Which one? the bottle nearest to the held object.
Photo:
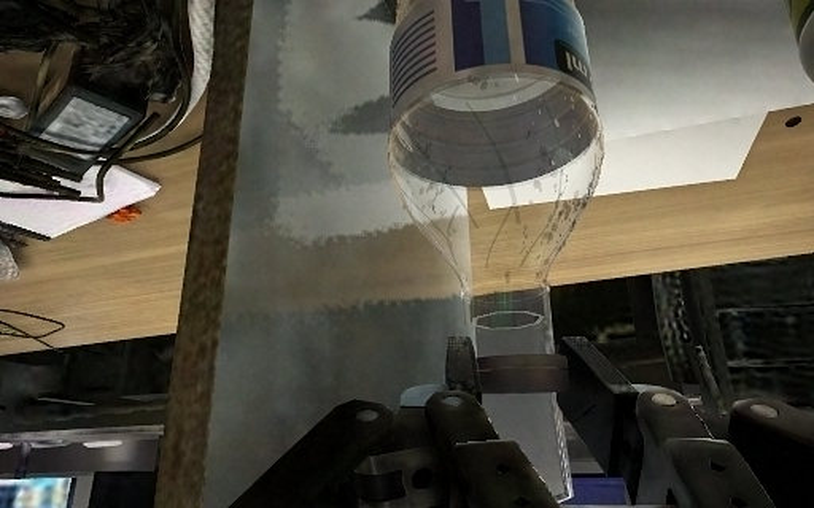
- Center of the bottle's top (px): x=506, y=320
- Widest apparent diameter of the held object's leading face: 95 px
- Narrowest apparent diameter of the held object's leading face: 7 px
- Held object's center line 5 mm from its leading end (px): x=519, y=376
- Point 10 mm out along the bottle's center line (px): x=509, y=356
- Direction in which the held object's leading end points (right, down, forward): [-0.02, -0.97, 0.25]
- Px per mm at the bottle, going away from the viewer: 0.9

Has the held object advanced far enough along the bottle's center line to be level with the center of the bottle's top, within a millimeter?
No
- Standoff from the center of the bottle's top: 10.0 mm
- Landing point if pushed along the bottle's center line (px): x=515, y=323

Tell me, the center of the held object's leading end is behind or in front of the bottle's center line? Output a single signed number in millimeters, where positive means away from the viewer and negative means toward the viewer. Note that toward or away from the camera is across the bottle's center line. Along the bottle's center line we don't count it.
3.9

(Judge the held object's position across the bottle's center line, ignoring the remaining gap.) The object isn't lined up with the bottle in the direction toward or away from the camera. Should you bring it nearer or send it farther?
Nearer

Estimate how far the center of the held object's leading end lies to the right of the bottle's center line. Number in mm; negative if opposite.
2.4

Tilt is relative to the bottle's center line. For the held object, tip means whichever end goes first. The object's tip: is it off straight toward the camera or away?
Toward, by 6°.

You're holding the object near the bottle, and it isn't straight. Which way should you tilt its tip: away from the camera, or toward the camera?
away
